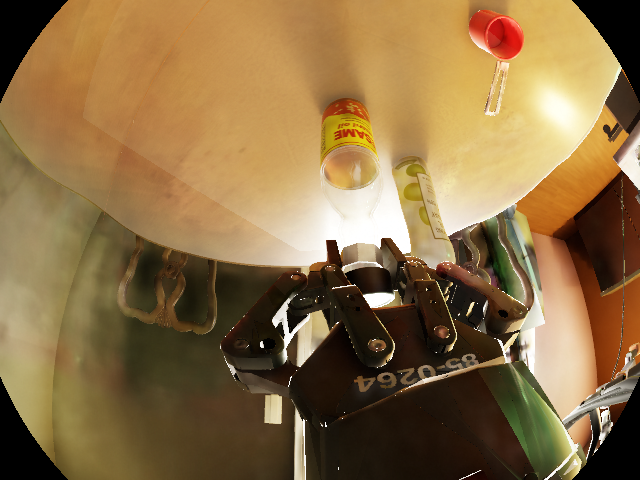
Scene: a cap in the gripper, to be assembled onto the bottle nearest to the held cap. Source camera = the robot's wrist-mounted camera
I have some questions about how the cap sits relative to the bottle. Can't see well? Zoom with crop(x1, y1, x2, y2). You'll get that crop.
crop(300, 230, 400, 330)
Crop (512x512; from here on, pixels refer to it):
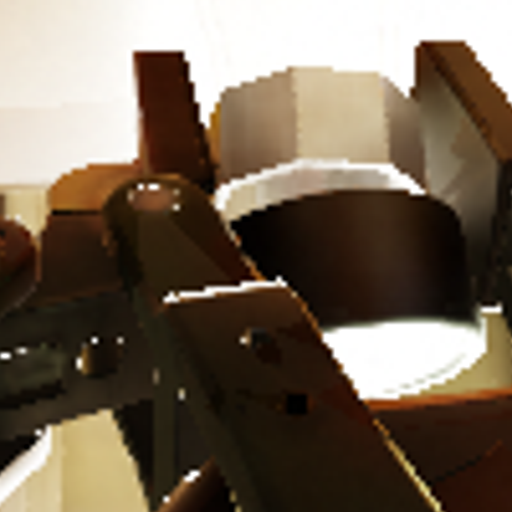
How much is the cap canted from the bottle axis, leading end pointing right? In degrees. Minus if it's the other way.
-5
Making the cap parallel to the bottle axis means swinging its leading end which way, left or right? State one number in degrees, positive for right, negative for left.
5
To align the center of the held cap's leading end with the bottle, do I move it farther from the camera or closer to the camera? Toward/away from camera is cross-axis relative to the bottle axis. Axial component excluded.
Farther
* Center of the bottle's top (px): [317, 208]
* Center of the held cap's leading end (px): [325, 245]
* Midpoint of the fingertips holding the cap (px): [294, 111]
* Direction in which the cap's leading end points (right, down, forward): [-0.07, -0.84, 0.54]
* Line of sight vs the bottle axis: 67°
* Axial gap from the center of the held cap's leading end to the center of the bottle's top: 0.008 m
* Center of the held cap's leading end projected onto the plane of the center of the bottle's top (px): [321, 189]
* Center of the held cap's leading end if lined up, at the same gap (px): [320, 263]
